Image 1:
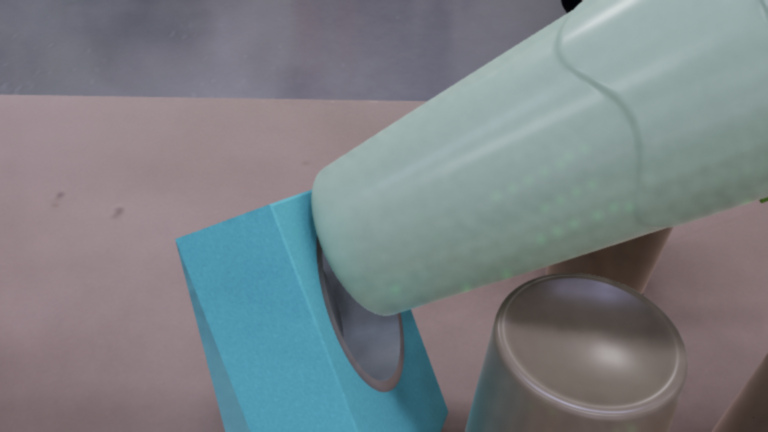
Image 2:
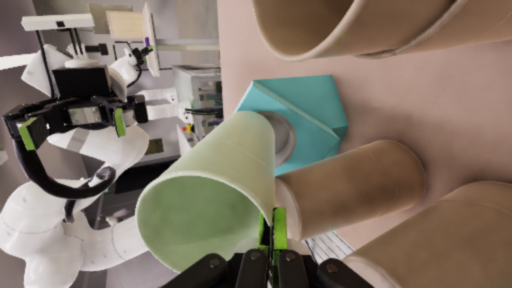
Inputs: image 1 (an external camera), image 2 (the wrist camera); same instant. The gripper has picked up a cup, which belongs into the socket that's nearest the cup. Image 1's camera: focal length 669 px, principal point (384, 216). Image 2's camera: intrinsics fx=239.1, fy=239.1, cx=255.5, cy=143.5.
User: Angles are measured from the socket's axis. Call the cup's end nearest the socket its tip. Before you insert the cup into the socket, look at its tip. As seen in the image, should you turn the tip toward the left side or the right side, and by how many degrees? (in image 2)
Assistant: The left side, 8.1 degrees

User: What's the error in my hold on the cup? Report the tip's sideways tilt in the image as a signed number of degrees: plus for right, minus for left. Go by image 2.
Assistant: 8.1°

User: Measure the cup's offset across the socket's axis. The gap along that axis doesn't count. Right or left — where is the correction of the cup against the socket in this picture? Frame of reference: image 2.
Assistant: Right

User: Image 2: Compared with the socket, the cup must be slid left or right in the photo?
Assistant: Right

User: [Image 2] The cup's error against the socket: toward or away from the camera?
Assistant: Toward
